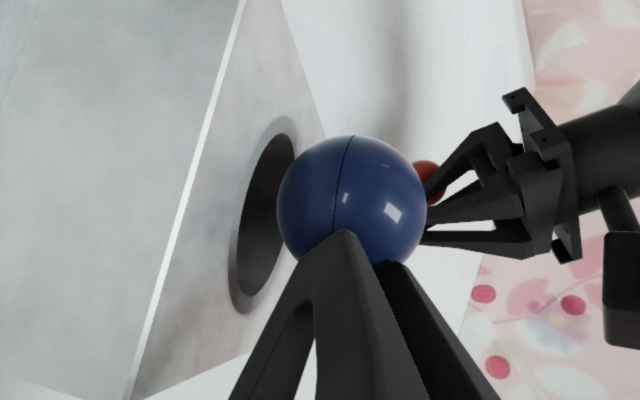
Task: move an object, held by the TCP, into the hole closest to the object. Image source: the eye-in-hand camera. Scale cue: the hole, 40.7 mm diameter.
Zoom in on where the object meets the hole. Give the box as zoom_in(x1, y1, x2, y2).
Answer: zoom_in(170, 20, 500, 350)
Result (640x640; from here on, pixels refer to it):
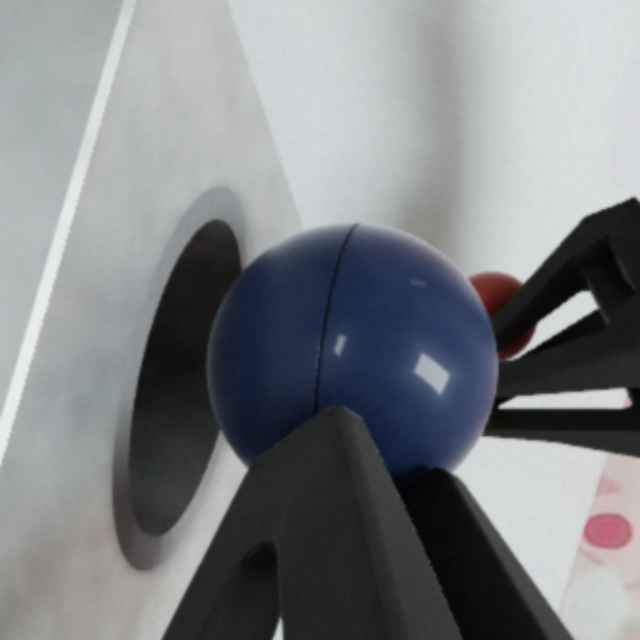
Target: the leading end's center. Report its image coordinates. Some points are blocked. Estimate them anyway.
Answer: [216, 351]
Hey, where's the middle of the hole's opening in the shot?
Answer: [194, 378]
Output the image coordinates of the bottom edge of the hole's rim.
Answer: [161, 536]
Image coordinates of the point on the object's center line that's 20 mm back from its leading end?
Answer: [371, 369]
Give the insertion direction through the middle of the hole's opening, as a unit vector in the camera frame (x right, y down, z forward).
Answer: [-0.97, -0.19, 0.17]
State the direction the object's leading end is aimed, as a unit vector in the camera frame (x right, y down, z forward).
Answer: [-0.96, -0.10, 0.26]
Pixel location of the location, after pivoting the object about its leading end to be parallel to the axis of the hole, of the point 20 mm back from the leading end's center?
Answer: [371, 383]
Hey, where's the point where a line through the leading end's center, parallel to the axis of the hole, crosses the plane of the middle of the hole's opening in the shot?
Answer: [200, 348]
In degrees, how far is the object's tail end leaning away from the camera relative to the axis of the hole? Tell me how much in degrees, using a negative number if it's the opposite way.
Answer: -5
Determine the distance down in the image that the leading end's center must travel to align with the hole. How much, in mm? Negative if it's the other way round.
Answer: 3.9
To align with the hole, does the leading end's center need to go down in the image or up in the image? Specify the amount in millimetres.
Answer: 3.9 mm down
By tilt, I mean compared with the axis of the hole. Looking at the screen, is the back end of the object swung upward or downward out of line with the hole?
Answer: upward
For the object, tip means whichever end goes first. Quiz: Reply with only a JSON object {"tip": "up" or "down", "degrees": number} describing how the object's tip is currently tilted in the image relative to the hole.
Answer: {"tip": "down", "degrees": 5}
